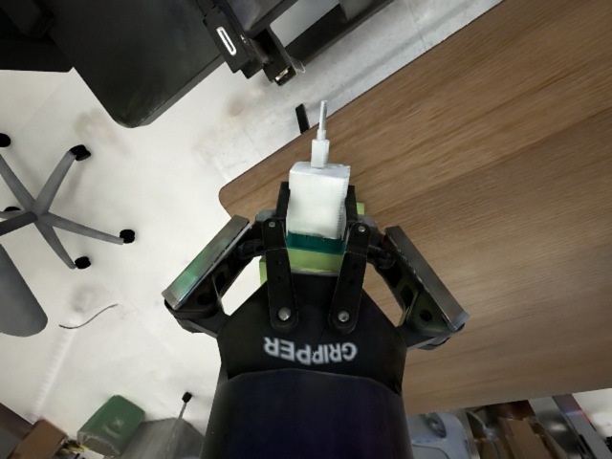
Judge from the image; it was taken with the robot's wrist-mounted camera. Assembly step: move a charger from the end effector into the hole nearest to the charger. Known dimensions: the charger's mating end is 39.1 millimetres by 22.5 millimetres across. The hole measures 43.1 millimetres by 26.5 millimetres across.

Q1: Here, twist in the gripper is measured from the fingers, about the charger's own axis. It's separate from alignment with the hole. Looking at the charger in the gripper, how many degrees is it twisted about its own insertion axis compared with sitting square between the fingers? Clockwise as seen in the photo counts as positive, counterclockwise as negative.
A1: 7°

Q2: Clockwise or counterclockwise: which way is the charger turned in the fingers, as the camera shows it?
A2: clockwise

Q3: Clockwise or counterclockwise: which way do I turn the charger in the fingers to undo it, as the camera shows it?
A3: counterclockwise

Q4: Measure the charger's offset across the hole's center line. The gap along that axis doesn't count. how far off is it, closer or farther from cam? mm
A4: farther, 2 mm

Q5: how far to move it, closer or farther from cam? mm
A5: closer, 2 mm

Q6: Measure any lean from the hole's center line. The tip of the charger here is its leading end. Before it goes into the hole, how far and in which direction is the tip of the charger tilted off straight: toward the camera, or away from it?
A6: 5° away from the camera

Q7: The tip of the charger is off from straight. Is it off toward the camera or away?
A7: away
